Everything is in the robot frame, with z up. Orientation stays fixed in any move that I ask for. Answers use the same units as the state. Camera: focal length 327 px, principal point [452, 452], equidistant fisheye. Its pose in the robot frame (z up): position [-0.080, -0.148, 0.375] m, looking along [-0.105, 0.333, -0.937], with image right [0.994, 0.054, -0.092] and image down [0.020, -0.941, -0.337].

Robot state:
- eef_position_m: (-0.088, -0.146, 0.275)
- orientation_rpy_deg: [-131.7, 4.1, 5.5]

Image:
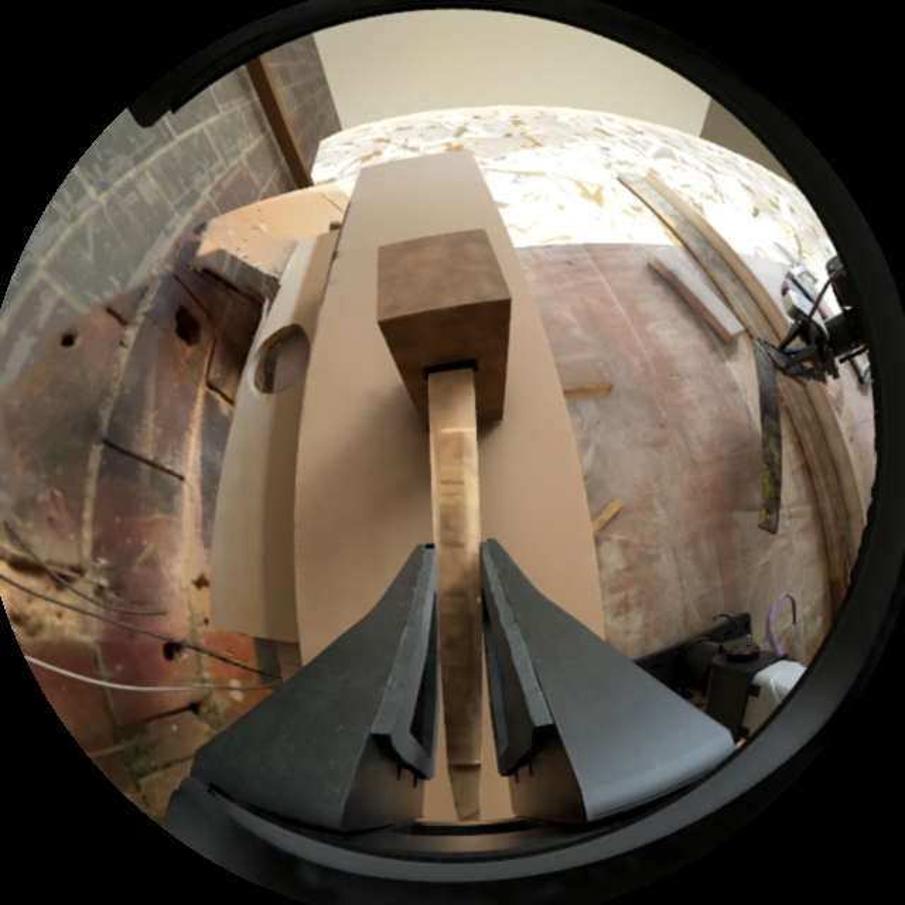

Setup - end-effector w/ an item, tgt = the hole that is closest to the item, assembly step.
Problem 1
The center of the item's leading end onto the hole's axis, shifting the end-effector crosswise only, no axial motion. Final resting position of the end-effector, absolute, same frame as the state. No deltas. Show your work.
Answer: Now at (-0.088, -0.146, 0.275)
Move by (0.000, 0.000, -0.002)
x: -0.088 + 0.000 = -0.088
y: -0.146 + 0.000 = -0.146
z: 0.275 - 0.002 = 0.273
Answer: (-0.088, -0.146, 0.273)
